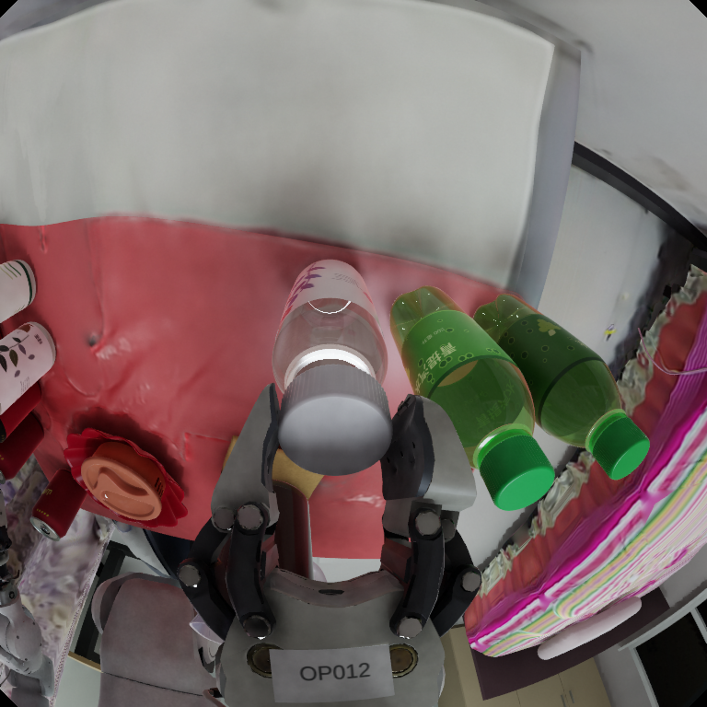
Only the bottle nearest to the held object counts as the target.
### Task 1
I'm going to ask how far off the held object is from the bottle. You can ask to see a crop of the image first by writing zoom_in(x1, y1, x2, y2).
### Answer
zoom_in(210, 280, 420, 490)
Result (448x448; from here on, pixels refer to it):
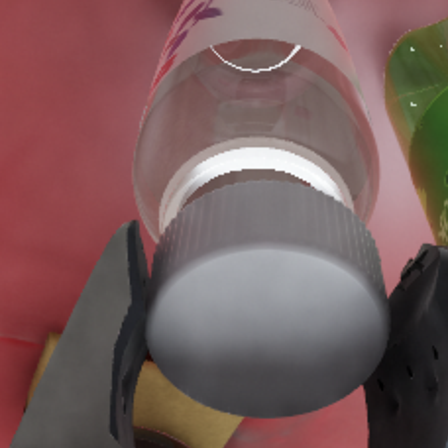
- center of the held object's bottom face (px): [266, 276]
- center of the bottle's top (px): [257, 242]
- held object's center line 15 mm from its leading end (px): [267, 331]
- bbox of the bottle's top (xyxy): [160, 155, 353, 316]
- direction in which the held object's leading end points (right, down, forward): [-0.05, -0.48, 0.87]
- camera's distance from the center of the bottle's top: 15.5 cm
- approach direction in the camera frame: [-0.06, -0.46, 0.88]
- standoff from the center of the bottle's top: 22 mm
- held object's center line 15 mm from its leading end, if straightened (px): [268, 330]
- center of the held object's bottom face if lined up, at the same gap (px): [257, 306]
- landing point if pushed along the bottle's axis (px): [264, 214]
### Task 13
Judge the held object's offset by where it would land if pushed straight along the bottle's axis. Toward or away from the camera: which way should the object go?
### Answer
Away from the camera
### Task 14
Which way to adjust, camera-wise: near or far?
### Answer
Far.
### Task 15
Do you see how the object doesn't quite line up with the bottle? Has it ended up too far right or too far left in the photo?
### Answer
It's ended up too far right.
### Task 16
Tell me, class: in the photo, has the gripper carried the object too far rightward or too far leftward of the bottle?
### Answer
It has carried it too far rightward.
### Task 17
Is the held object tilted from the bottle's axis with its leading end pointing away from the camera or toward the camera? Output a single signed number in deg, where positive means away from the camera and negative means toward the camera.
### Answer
-1
